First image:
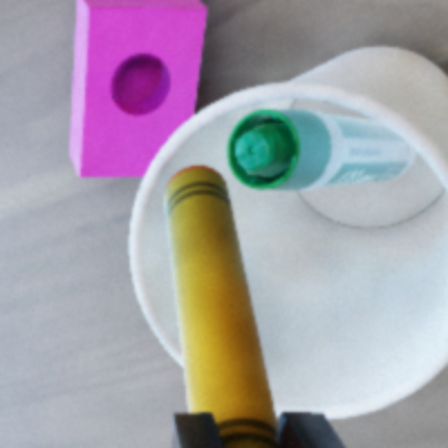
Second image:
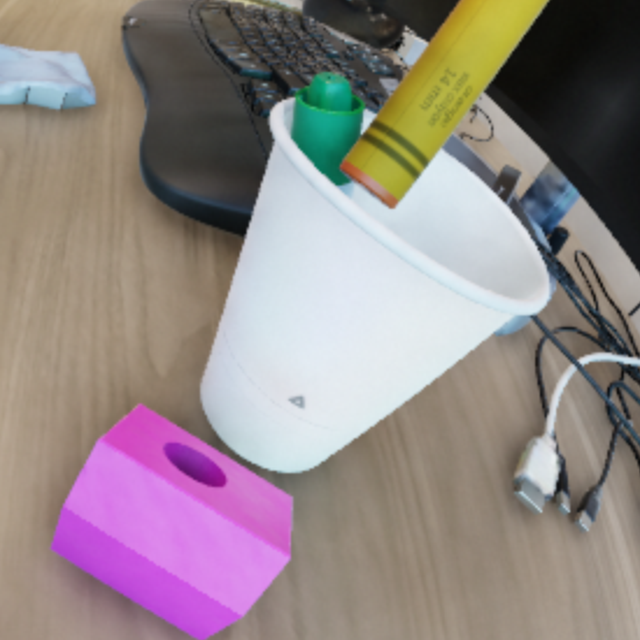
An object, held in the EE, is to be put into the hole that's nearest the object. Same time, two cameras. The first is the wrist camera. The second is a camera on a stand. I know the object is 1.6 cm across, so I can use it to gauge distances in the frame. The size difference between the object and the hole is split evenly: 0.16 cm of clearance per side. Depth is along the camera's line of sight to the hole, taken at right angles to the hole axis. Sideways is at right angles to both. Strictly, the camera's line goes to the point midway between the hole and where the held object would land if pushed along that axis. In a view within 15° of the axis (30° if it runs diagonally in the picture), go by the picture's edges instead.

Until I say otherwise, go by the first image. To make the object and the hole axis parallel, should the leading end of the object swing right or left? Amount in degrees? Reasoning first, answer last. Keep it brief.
Leading end at (195, 192)
50 mm back along its center line: (215, 312)
If it were straight, that would be at (255, 290)
The difference has a component of 36.6 px left
At about 4.59 px/mm, that's 36.6 / 4.59 = 8.0 mm
Its back end leans asin(8.0 / 50) = 9° that way, so its leading end points right
Answer: 9 degrees left

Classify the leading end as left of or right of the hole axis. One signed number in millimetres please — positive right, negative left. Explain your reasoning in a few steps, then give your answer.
Leading end at (195, 192), hole at (140, 85)
Gap along the axis ≈ 80.5 mm
Pushed straight in, it lands at (131, 87)
Its miss has a component of 9.6 px left
Scale that way ≈ 3.12 px/mm
Offset = 9.6 / 3.12 = 3.1 mm
Answer: -3.1

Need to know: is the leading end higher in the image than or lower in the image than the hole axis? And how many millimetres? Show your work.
Leading end at (195, 192), hole at (140, 85)
Gap along the axis ≈ 80.5 mm
Pushed straight in, it lands at (131, 87)
Its miss has a component of 2.3 px down in the image
Scale that way ≈ 3.23 px/mm
Offset = 2.3 / 3.23 = 0.7 mm
Answer: 0.7 mm lower
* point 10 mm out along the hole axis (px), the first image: (147, 95)
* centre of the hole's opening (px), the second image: (195, 464)
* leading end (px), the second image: (365, 189)
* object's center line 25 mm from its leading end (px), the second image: (425, 108)
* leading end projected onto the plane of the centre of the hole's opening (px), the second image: (196, 469)

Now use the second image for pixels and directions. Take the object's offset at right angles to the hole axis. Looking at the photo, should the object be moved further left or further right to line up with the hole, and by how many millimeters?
Further left, 1.0 mm

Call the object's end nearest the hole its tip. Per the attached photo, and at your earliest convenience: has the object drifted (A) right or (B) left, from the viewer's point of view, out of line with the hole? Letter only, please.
A

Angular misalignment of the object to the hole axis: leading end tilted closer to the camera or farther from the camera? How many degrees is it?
9 degrees farther

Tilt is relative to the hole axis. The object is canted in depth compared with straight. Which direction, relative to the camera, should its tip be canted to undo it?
Toward the camera
